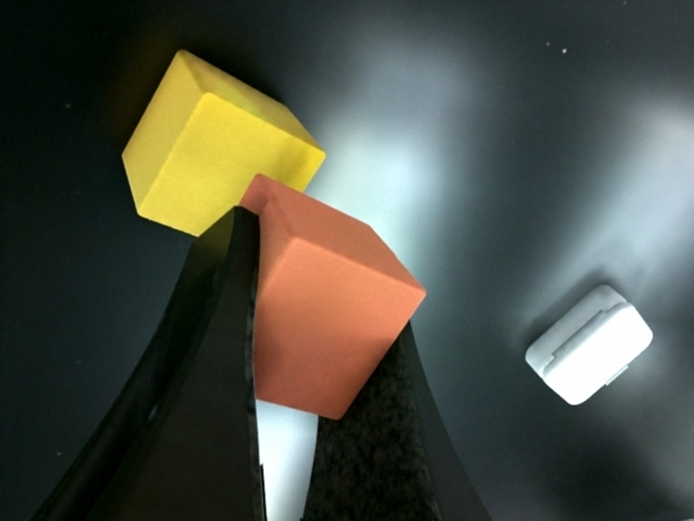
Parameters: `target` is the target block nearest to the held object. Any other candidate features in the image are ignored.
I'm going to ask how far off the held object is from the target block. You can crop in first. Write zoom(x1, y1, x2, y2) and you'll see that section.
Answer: zoom(0, 0, 380, 380)
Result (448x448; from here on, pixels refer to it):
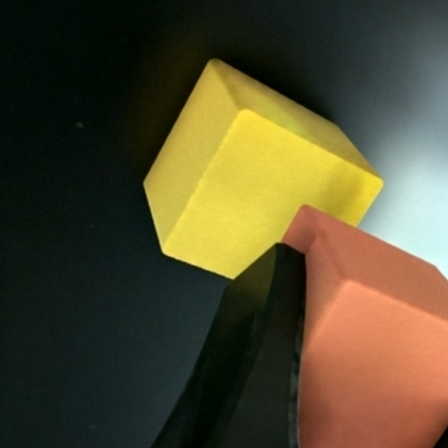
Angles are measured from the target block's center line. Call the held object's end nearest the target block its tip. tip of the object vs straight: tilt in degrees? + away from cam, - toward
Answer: +6°
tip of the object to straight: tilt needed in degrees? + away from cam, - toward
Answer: -6°
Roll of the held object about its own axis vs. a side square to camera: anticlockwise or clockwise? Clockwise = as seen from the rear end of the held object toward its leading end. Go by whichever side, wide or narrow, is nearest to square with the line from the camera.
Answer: Anticlockwise
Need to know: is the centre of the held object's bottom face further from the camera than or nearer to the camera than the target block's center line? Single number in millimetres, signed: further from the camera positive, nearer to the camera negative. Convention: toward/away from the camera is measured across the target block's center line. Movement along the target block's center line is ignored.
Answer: +14.1
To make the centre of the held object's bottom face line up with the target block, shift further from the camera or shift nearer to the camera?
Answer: Nearer
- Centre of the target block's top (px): (277,215)
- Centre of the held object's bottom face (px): (330,307)
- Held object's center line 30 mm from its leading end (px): (376,391)
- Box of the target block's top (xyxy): [157, 103, 388, 306]
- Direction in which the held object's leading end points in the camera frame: [-0.35, -0.47, 0.81]
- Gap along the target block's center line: 17.4 mm
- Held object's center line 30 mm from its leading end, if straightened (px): (383,404)
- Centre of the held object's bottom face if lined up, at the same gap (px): (300,258)
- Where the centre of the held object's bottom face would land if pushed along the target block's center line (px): (306,264)
